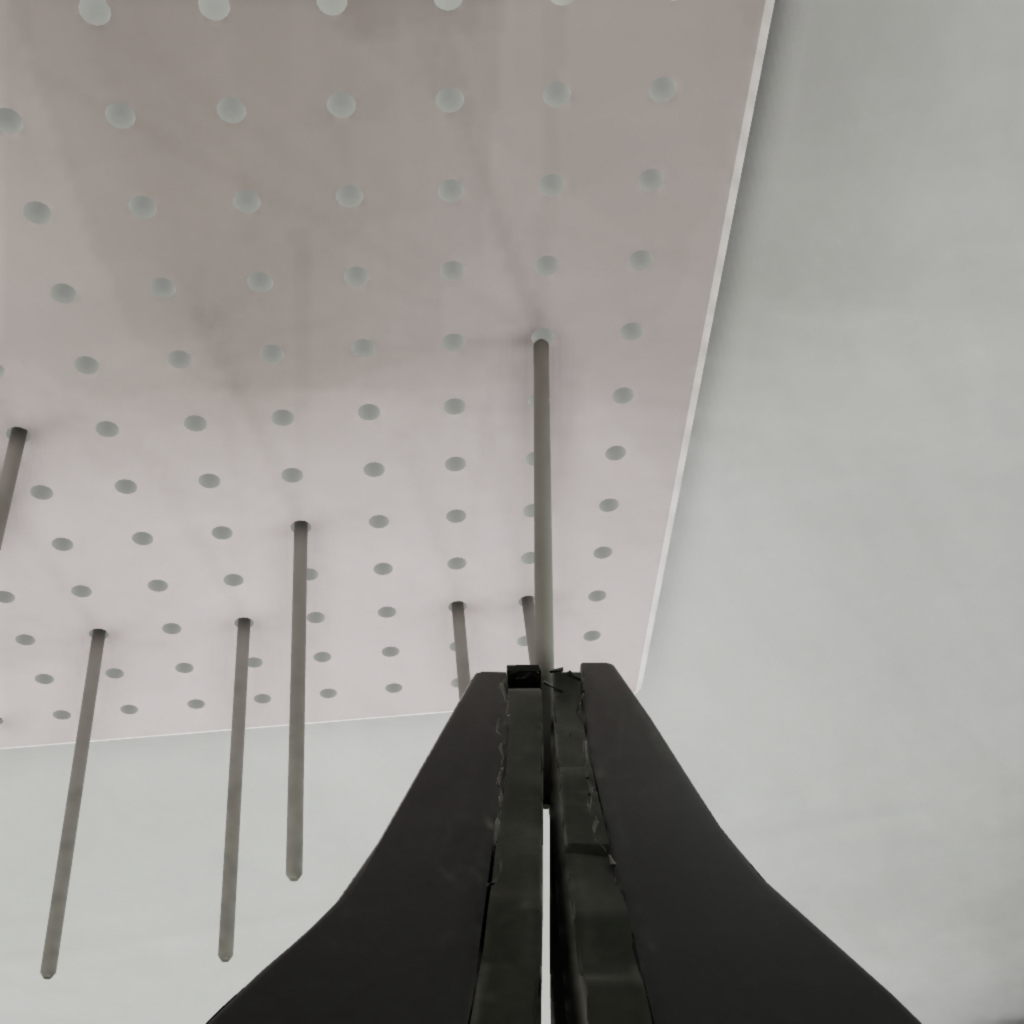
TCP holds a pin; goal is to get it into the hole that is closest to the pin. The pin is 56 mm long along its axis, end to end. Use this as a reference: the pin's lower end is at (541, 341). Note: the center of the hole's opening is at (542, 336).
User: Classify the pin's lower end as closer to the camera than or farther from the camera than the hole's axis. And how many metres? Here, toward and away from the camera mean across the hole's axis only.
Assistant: closer, 0.0001 m

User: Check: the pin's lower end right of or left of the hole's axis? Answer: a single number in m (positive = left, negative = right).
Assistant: +0.0003
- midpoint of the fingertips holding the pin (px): (545, 728)
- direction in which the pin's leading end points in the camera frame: [0.01, -0.77, 0.64]
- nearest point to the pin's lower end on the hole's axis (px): (543, 341)
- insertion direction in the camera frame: [-0.10, -0.75, 0.65]
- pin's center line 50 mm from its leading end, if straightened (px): (609, 739)

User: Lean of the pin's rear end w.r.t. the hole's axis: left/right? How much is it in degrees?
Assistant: left, 6°

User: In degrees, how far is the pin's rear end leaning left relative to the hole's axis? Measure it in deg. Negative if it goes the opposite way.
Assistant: +6
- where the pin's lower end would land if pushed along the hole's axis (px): (540, 336)
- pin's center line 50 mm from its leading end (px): (545, 745)
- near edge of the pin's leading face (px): (540, 335)
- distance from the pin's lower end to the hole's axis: 0.0003 m
